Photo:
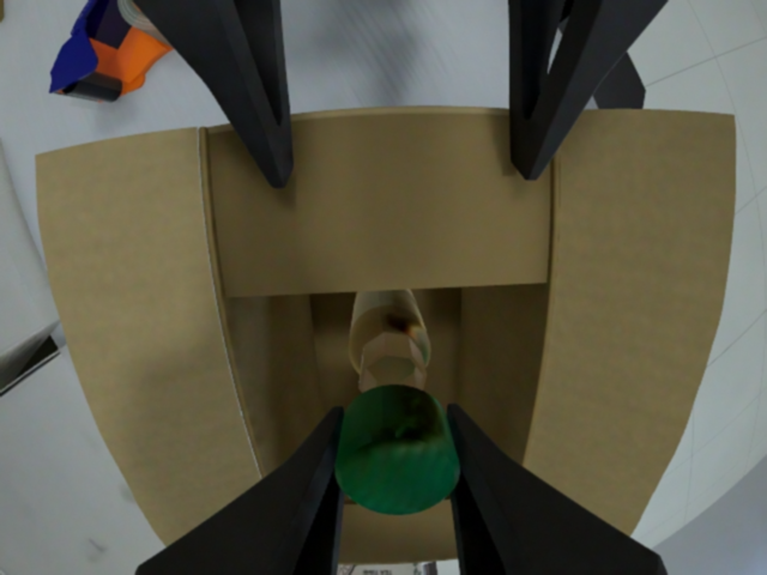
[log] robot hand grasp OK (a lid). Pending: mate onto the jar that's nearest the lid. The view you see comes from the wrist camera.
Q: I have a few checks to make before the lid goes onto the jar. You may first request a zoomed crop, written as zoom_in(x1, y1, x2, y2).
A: zoom_in(240, 305, 510, 575)
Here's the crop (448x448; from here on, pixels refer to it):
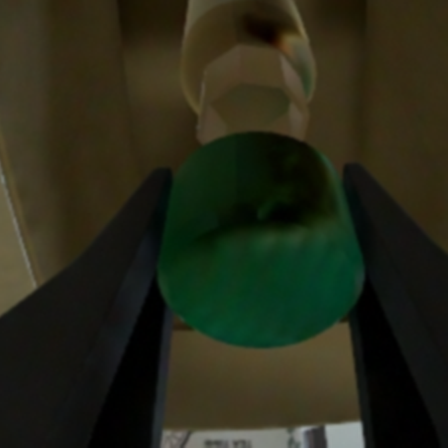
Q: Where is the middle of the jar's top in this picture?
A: (253, 127)
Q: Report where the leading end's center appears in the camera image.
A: (257, 205)
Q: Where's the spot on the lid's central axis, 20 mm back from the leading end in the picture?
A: (258, 277)
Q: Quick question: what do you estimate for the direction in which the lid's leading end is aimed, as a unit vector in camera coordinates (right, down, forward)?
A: [0.02, -0.23, 0.97]
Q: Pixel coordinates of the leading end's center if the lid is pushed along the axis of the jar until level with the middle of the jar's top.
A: (251, 115)
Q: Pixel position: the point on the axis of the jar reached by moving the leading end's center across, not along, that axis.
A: (258, 218)
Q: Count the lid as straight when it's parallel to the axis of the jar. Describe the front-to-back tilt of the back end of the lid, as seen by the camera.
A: Leaning toward the camera
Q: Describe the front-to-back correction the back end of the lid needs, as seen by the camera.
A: Leaning away from the camera
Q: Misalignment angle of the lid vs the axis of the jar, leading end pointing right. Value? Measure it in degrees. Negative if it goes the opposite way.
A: +1
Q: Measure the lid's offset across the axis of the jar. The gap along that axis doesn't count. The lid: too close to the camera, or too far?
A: Too close
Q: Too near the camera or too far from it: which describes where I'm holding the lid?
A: Too near the camera.
